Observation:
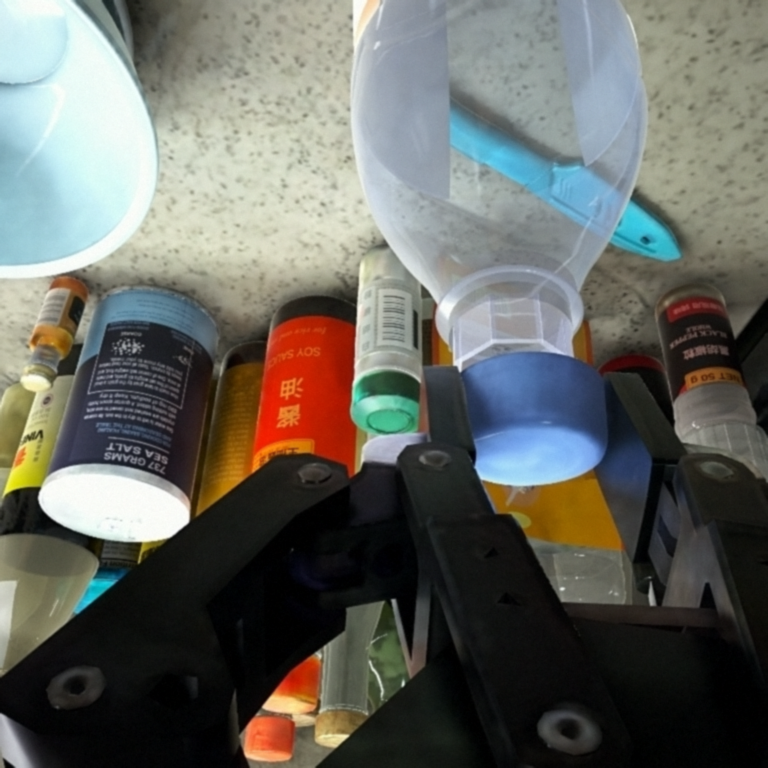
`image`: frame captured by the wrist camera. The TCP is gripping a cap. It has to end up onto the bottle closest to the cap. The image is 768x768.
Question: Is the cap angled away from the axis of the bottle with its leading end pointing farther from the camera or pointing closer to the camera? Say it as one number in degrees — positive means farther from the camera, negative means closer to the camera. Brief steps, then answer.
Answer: If it were straight, the cap would be seen about 55° from end-on
It's seen about 61° from end-on
Its rear end leans 61 - 55 = 6° farther from the camera, so its leading end points closer to the camera
Answer: -6
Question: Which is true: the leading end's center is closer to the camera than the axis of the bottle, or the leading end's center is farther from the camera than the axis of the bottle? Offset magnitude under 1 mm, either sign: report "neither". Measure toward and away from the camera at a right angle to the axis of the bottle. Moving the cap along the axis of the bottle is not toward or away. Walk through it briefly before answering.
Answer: Leading end at [525, 391], bottle at [512, 375]
Gap along the axis ≈ 5.8 mm
Pushed straight on, it lands at [523, 368]
Its miss has a component of 5.4 px closer to the camera
Scale that way ≈ 2.75 px/mm
Offset = 5.4 / 2.75 = 2.0 mm
Answer: closer
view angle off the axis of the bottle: 54°
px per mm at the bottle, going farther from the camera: 2.7
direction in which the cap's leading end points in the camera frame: [0.03, -0.87, 0.50]
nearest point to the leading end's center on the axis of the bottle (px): [514, 397]
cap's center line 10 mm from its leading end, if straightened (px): [528, 432]
